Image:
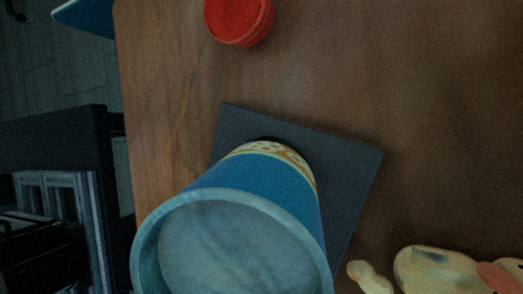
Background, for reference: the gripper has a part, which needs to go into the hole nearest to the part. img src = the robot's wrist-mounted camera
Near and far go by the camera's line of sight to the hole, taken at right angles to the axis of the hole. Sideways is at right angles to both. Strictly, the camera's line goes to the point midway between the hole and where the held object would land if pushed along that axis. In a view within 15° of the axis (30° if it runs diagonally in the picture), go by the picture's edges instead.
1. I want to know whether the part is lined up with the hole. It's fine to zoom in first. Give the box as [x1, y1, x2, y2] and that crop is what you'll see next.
[50, 24, 320, 294]
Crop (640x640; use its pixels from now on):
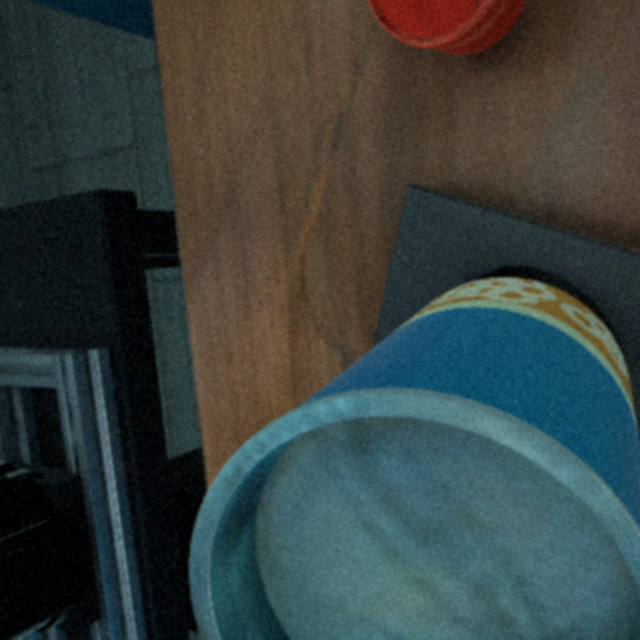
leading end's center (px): x=508, y=394
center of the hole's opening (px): x=515, y=379
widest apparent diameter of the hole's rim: 231 px
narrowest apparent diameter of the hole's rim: 202 px
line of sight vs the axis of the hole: 28°
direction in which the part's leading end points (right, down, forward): [0.17, -0.21, 0.96]
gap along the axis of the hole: 10 mm
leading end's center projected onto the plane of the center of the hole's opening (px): x=522, y=385

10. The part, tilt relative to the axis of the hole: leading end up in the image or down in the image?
up

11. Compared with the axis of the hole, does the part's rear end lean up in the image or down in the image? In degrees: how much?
down, 14°

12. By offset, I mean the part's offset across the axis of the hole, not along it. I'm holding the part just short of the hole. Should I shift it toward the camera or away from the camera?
I should shift it away from the camera.

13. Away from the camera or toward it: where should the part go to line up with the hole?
Away from it

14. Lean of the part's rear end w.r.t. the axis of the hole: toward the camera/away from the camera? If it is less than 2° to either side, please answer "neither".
toward

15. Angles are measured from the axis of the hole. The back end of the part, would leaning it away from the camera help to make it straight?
Yes

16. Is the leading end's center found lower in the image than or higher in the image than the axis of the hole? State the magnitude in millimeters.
lower, 2 mm
